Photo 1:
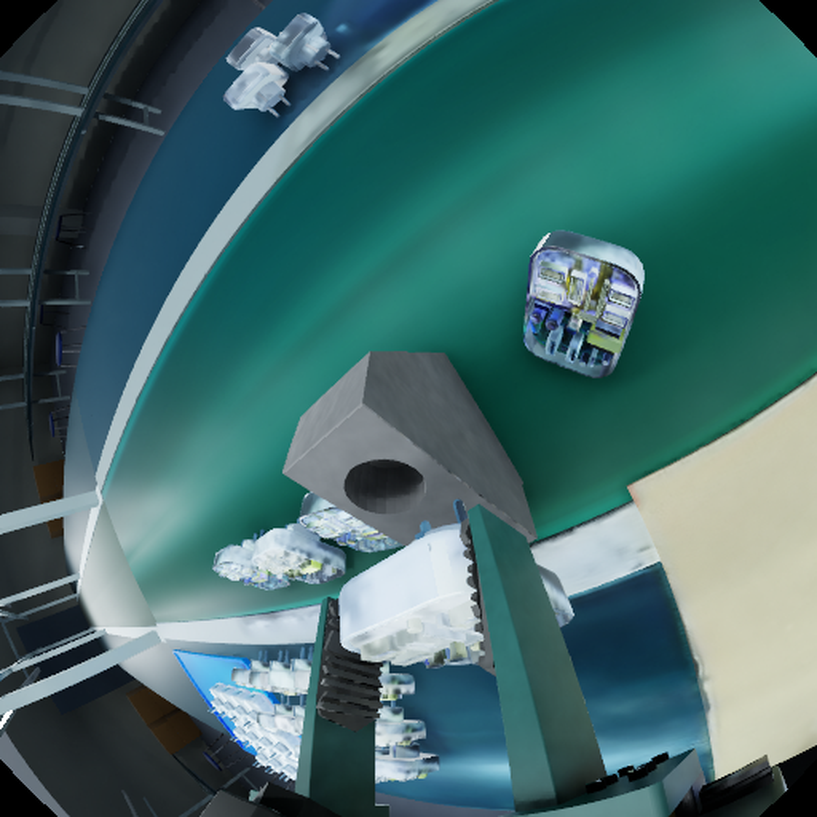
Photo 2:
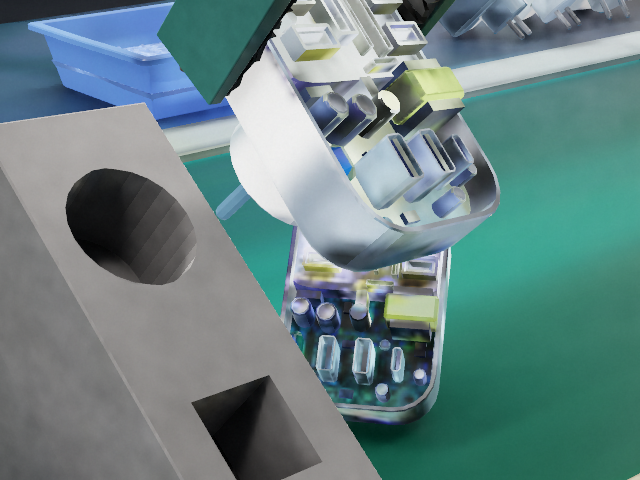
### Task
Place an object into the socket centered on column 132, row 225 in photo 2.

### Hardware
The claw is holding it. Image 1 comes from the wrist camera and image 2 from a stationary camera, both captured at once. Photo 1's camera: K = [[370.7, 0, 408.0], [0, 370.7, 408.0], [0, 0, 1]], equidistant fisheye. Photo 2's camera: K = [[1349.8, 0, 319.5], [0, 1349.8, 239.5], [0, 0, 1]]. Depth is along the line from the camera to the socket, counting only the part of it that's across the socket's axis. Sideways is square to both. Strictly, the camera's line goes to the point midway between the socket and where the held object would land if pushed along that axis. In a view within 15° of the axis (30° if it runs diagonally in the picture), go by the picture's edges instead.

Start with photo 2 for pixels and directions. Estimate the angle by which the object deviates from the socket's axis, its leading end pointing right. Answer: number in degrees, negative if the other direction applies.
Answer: -6

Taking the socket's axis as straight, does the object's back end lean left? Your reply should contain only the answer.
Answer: no

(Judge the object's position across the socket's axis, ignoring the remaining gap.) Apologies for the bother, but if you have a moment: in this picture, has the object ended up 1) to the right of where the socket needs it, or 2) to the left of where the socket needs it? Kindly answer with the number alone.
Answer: 1

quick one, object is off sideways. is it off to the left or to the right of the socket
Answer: to the right

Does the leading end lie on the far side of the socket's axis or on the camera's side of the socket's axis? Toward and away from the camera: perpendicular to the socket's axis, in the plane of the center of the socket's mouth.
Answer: far side

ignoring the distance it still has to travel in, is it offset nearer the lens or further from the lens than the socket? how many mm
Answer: further from the lens, 11.9 mm
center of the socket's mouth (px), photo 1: (384, 489)
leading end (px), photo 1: (440, 511)
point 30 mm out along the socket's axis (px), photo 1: (383, 540)
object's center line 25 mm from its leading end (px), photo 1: (452, 559)
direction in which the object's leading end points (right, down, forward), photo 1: [-0.13, -0.59, 0.79]
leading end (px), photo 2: (244, 211)
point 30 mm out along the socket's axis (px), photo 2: (178, 159)
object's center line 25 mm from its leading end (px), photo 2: (295, 161)
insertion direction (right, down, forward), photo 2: [-0.50, 0.58, 0.65]
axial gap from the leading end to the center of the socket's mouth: 18.5 mm
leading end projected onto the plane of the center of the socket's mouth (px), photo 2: (214, 249)
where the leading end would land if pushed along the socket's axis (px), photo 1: (437, 480)

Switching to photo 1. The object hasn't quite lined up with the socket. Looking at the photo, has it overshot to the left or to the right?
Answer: It has overshot to the right.

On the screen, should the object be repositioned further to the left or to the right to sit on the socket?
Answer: It should be repositioned further to the left.
